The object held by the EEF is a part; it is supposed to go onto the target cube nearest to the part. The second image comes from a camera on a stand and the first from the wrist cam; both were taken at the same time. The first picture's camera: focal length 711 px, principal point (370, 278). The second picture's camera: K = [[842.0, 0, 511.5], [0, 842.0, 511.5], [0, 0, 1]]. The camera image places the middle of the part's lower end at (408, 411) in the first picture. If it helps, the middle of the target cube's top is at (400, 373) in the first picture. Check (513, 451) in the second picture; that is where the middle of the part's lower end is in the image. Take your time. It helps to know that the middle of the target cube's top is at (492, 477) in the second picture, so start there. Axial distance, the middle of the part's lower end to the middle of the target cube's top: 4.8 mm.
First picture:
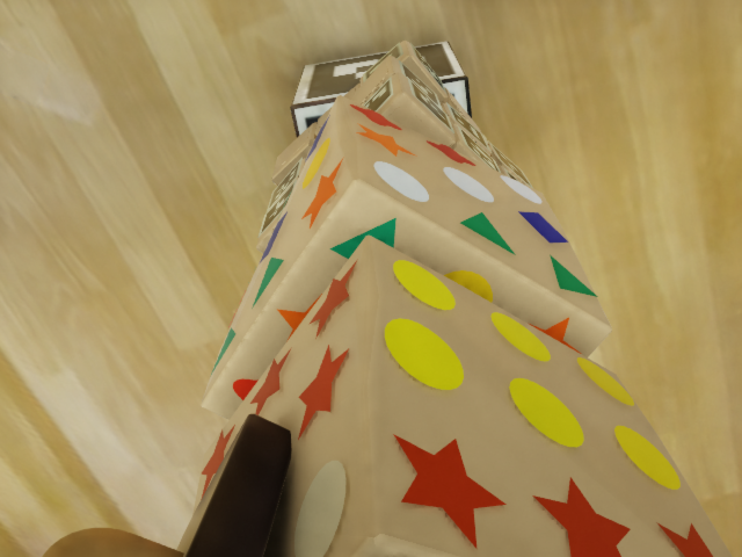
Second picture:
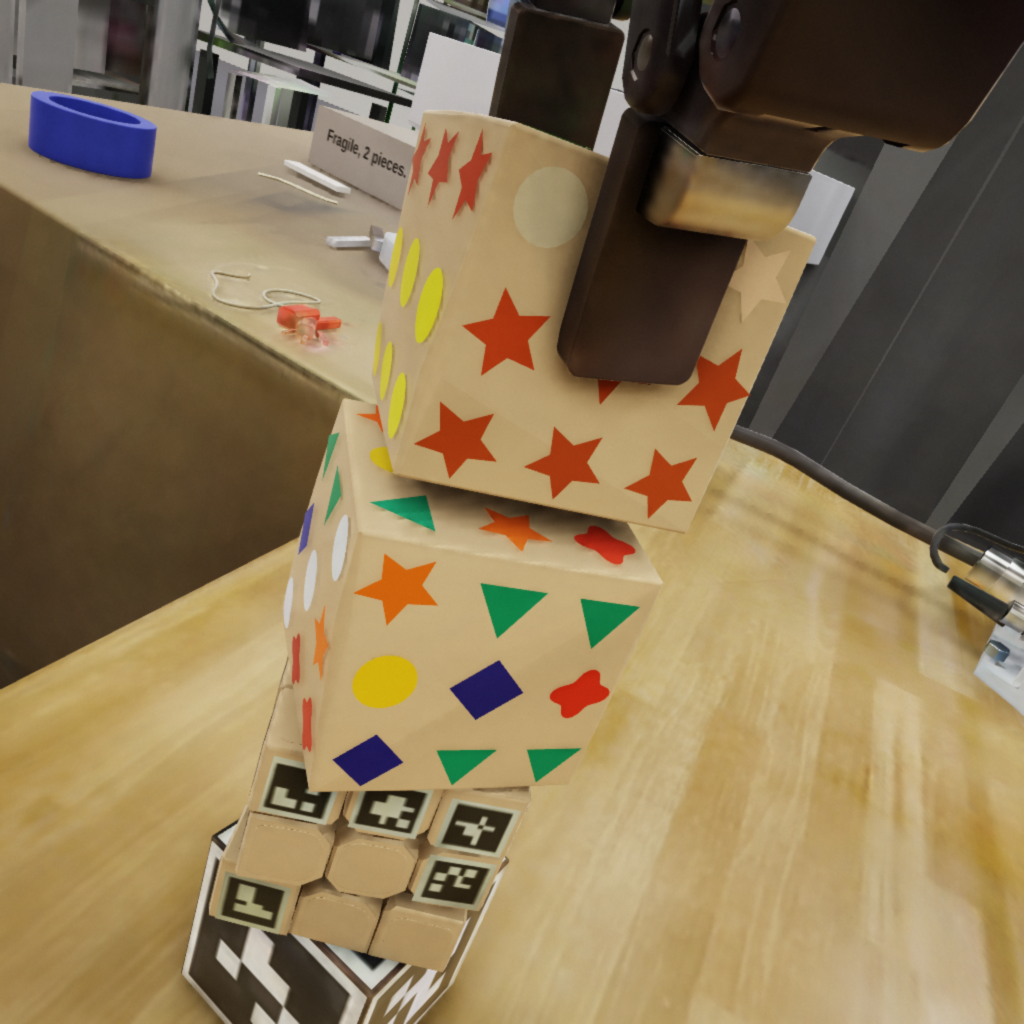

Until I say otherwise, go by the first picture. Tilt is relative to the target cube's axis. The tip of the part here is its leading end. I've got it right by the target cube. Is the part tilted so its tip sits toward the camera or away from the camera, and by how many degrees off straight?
Tip toward the camera, 3°
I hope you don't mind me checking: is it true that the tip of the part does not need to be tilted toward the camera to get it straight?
Yes
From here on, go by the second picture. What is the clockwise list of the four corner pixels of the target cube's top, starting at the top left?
(344, 392), (580, 443), (668, 579), (360, 529)
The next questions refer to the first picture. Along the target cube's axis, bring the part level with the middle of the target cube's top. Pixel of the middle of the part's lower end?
(406, 395)
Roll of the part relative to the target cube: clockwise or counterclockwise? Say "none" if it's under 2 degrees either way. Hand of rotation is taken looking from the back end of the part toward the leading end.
none
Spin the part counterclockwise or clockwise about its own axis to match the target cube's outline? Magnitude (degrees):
1 degree counterclockwise
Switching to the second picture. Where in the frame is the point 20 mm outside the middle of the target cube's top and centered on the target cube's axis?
(524, 386)
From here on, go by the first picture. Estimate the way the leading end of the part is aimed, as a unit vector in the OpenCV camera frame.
[-0.07, -0.53, 0.85]
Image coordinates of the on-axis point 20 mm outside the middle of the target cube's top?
(406, 448)
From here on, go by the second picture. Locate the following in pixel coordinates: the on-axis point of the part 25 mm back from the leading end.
(552, 332)
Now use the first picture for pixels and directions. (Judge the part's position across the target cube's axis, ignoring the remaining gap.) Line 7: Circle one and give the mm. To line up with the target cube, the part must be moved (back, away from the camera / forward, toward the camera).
Forward, toward the camera, 5.2 mm
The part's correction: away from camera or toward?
Toward the camera.
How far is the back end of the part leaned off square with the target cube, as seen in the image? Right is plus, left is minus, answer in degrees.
3°
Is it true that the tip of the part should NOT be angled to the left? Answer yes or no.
yes
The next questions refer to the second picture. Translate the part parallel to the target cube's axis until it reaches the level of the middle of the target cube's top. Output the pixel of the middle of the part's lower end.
(505, 472)
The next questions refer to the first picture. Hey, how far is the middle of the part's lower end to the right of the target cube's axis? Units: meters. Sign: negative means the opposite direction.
0.0008
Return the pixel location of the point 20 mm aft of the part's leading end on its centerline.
(422, 497)
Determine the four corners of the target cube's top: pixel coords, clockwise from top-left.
(351, 177), (617, 334), (437, 521), (197, 411)
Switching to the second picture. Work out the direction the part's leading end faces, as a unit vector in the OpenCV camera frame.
[-0.30, 0.88, 0.36]
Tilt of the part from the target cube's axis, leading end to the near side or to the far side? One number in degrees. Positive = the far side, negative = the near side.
-4
